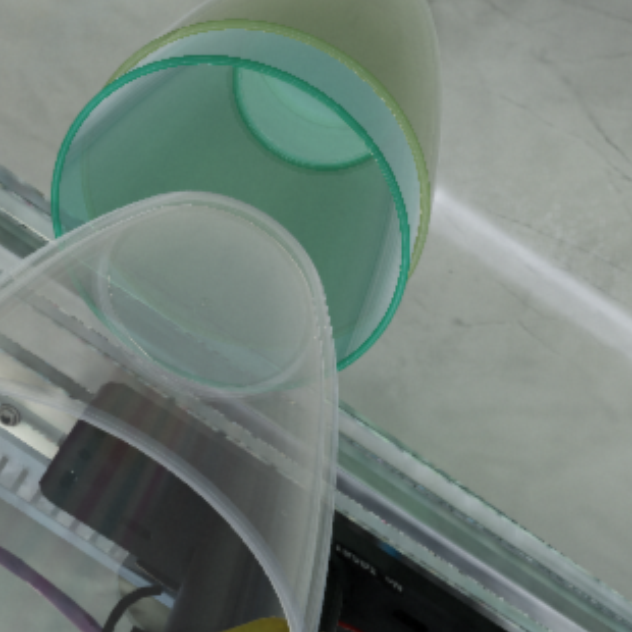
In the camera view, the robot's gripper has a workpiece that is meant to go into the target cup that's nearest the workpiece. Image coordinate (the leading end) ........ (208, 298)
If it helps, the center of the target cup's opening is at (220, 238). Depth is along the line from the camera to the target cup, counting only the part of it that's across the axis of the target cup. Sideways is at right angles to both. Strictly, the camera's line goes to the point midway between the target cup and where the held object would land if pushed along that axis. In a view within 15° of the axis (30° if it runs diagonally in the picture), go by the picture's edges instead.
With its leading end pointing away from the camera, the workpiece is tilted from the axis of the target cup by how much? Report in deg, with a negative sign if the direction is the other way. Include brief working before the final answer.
Leading end at (208, 298)
50 mm back along its center line: (115, 462)
If it were straight, that would be at (115, 459)
The difference has a component of 2.1 px away from the camera
At about 4.44 px/mm, that's 2.1 / 4.44 = 0.5 mm
Its tail end leans asin(0.5 / 50) = 1° that way, so its leading end points toward the camera
Answer: -1
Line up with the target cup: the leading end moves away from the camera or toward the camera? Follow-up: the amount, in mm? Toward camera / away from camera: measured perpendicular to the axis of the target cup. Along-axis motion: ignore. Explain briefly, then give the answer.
Leading end at (208, 298), target cup at (220, 238)
Gap along the axis ≈ 15.5 mm
Pushed straight in, it lands at (229, 261)
Its miss has a component of 14.4 px away from the camera
Scale that way ≈ 4.06 px/mm
Offset = 14.4 / 4.06 = 3.5 mm
Answer: Toward, 3.5 mm
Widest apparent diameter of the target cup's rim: 360 px
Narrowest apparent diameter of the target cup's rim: 305 px
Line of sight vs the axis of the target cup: 33°
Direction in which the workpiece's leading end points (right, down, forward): [0.32, -0.53, 0.78]
